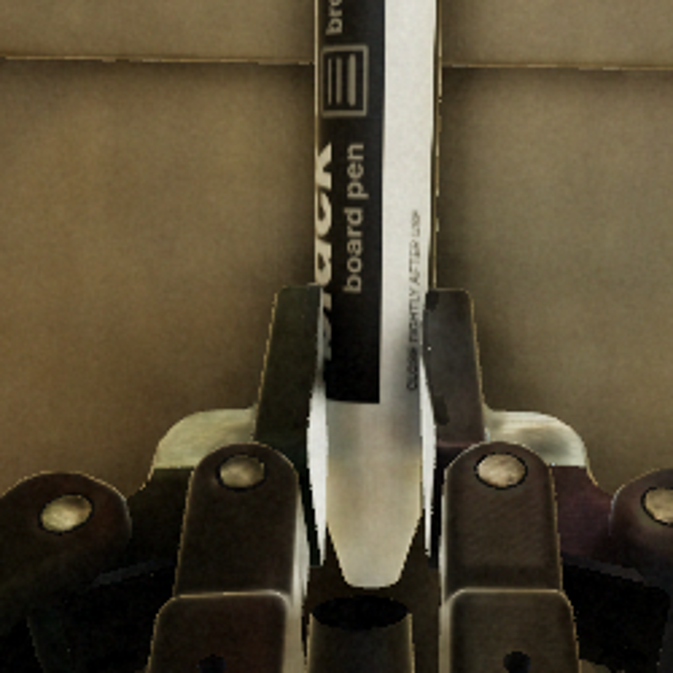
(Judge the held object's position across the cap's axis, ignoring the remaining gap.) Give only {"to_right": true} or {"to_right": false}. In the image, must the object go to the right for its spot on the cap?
{"to_right": false}
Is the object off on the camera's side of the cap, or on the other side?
the other side
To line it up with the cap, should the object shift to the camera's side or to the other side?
the camera's side
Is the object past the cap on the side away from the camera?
Yes
